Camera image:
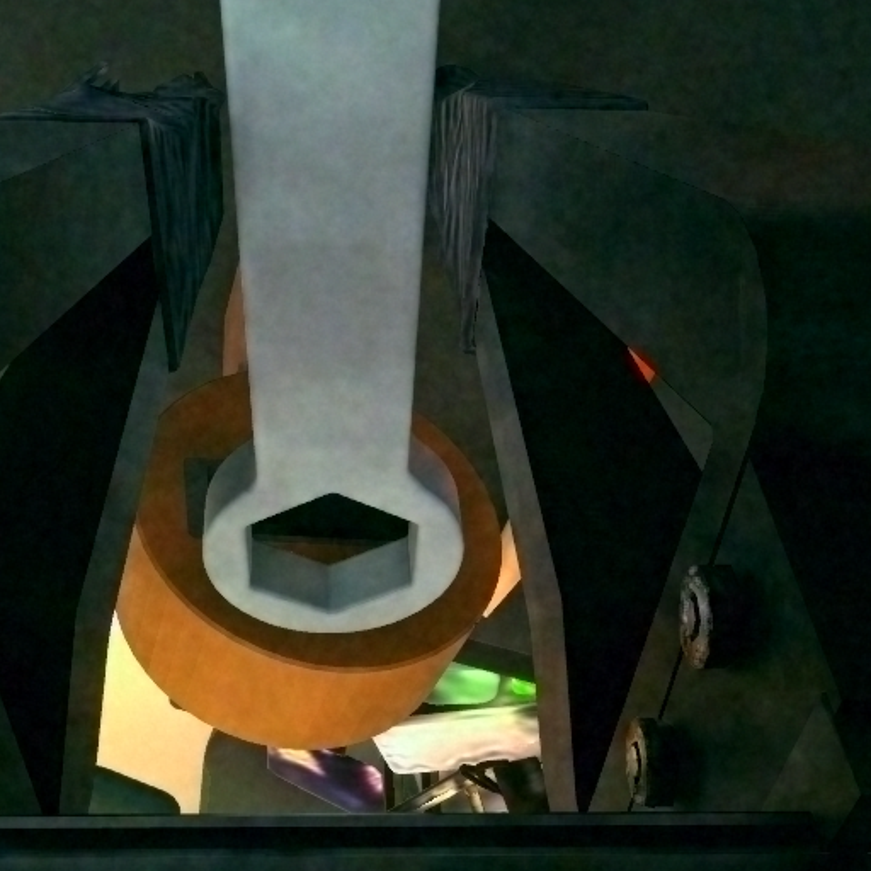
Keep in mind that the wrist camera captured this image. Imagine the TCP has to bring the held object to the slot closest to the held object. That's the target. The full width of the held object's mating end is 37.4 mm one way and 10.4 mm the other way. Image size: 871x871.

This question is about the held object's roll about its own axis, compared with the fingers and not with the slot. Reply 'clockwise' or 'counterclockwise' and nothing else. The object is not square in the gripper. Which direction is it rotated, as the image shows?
counterclockwise
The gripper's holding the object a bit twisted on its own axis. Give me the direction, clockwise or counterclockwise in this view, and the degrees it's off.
Counterclockwise, 2°
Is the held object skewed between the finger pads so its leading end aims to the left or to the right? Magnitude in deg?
Right, 1°
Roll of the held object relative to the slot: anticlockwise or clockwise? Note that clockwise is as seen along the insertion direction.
Clockwise
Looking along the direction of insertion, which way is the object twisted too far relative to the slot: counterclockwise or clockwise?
clockwise
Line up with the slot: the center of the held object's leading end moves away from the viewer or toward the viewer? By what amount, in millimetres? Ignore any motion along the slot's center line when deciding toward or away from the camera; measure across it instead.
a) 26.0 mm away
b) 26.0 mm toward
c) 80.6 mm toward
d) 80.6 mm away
a
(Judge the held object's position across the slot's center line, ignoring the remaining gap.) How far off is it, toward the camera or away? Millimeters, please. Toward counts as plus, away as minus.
+26.0 mm
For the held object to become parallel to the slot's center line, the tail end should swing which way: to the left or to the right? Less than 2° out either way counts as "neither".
Right
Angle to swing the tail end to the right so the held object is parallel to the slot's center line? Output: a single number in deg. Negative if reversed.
15
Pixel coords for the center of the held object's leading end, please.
(334, 608)
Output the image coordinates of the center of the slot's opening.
(324, 504)
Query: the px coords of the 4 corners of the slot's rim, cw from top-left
(206, 464), (425, 479), (440, 543), (212, 532)
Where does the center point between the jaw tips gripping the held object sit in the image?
(328, 113)
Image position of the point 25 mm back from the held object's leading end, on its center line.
(332, 505)
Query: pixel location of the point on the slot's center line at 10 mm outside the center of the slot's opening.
(339, 469)
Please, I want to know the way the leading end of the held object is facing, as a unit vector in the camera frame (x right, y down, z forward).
[0.00, 0.64, 0.76]
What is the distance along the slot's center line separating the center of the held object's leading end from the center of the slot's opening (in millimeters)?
7.1 mm
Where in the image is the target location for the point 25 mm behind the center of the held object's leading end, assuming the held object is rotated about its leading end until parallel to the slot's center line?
(380, 513)
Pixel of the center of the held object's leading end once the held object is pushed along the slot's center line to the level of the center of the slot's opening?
(323, 632)
